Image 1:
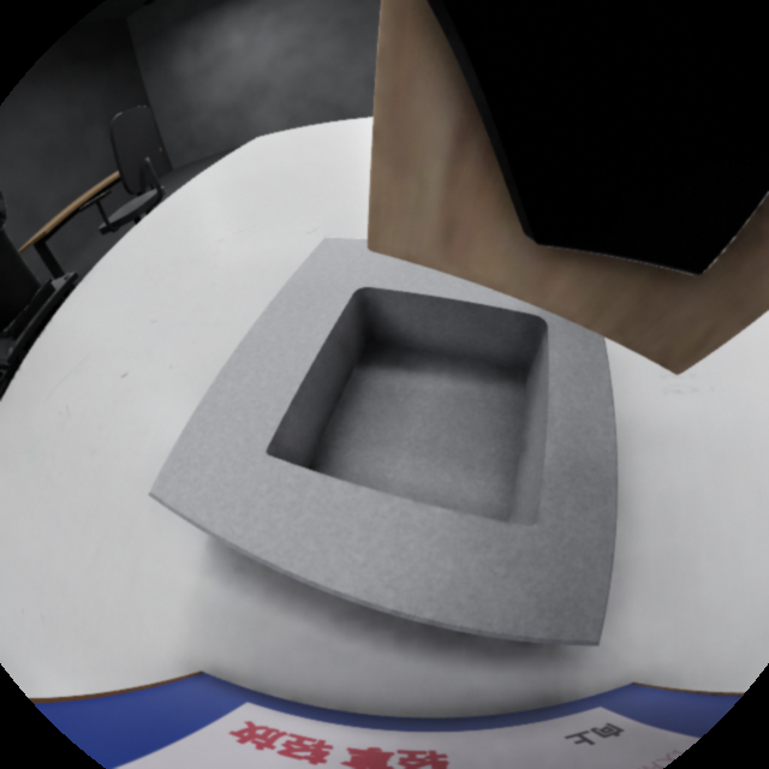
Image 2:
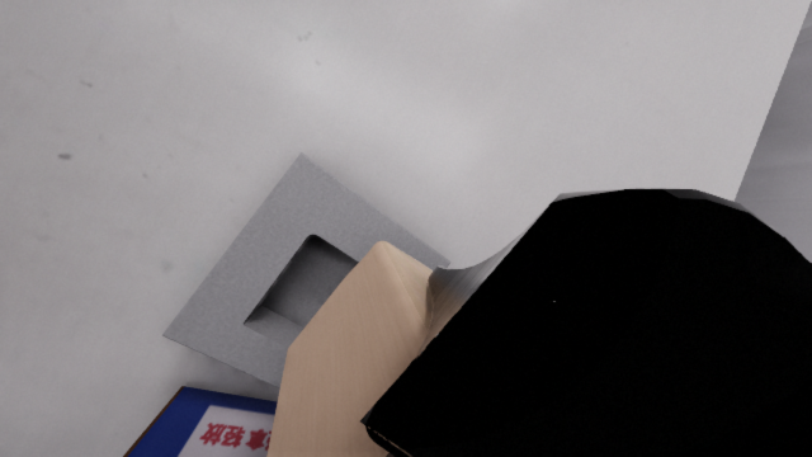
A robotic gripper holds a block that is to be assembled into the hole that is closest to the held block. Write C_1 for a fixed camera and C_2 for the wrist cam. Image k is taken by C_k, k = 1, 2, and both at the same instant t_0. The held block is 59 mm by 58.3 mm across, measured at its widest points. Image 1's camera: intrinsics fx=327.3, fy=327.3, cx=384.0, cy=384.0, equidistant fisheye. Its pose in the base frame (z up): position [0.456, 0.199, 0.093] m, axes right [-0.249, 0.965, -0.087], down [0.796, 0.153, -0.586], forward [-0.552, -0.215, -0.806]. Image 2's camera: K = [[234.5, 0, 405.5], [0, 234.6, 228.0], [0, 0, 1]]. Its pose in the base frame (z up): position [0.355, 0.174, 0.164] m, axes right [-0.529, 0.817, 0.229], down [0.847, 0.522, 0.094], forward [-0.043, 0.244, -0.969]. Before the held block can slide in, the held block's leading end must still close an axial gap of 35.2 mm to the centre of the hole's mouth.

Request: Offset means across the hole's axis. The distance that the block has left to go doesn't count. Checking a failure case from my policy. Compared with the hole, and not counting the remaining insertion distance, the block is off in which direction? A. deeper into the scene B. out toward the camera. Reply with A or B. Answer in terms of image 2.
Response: B
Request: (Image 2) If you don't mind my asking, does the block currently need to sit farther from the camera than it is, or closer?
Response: farther
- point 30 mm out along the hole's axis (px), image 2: (318, 333)
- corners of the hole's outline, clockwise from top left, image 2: (311, 231), (398, 288), (338, 373), (242, 324)
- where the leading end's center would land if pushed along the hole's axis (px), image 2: (379, 291)
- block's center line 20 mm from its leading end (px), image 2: (401, 358)
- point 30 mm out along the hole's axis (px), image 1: (429, 269)
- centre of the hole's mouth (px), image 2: (325, 305)
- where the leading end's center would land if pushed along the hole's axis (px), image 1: (519, 329)
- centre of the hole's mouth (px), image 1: (427, 376)
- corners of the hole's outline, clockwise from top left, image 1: (358, 285), (547, 317), (536, 527), (264, 453)
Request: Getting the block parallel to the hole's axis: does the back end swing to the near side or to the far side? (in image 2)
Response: near side
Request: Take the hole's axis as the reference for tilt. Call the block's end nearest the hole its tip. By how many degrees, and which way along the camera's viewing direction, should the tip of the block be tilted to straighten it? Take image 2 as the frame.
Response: 15° away from the camera
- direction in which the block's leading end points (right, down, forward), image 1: [-0.07, 0.40, 0.91]
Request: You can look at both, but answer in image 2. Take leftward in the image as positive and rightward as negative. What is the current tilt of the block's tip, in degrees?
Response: 4°
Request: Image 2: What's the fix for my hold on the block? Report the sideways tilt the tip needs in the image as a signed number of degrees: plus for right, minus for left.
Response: 4°
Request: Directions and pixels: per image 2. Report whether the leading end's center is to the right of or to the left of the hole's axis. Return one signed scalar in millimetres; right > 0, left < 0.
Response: 30.0
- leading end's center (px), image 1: (548, 212)
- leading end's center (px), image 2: (388, 320)
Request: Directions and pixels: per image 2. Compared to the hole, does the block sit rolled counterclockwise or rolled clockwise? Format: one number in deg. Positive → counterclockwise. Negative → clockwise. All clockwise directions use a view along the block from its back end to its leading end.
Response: -1
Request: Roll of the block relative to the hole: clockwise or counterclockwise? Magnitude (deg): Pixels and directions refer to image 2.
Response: clockwise, 1°
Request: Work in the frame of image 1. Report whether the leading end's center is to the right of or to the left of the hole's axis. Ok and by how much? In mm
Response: right, 20.8 mm
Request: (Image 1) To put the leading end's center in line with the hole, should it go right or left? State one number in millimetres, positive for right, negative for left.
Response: -20.8
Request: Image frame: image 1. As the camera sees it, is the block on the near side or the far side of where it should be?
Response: the far side
